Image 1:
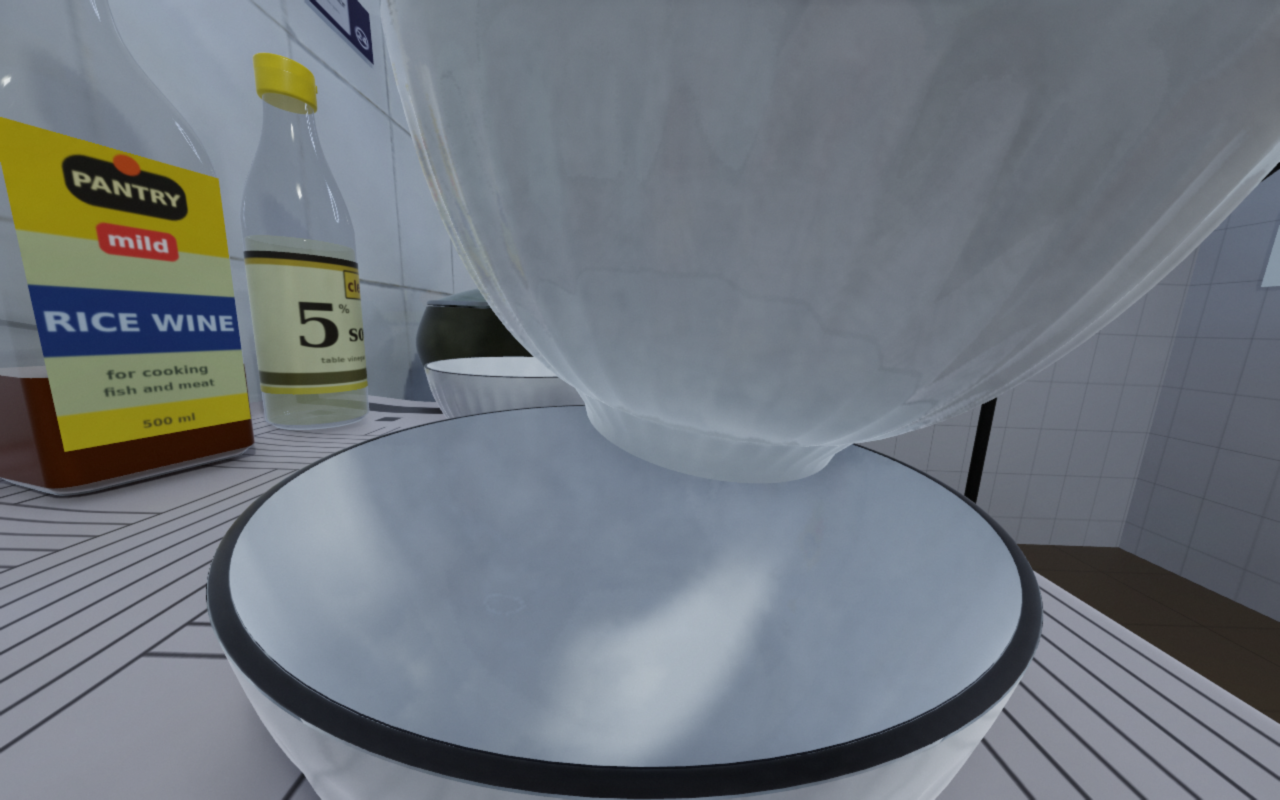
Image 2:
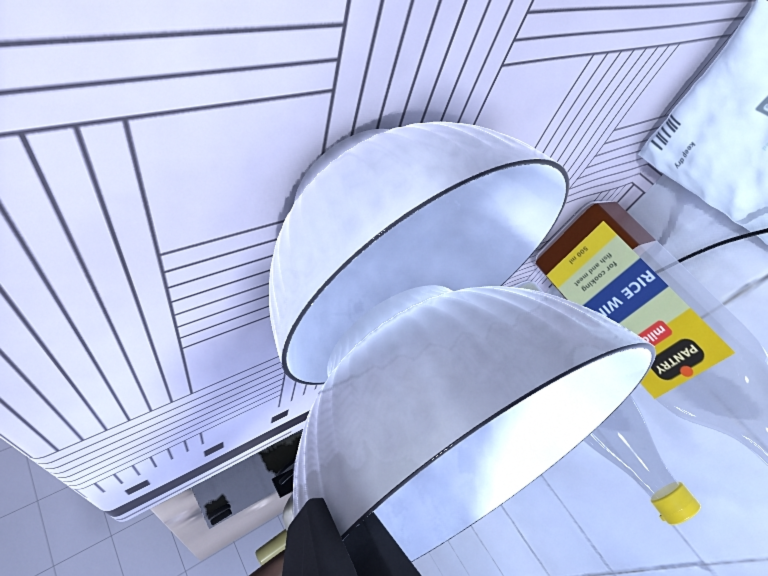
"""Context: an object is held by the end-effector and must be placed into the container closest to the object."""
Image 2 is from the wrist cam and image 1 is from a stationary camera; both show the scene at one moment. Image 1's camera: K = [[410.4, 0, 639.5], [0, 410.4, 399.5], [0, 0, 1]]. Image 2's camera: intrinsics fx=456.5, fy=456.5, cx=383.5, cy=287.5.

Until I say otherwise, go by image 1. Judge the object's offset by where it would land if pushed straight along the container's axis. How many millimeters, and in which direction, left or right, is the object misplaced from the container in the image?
14.5 mm, right
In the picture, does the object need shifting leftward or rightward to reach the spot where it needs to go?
It needs shifting leftward.
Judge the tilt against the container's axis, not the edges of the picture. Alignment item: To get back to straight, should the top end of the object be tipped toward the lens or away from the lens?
The top end should be tipped 10° away from the lens.
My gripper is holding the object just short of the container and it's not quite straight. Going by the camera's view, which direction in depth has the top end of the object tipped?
Toward the camera
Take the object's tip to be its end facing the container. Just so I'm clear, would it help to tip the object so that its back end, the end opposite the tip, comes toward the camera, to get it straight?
No
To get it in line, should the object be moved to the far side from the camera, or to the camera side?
To the camera side, 15.7 mm.
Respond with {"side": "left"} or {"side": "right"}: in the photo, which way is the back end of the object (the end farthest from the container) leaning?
{"side": "right"}
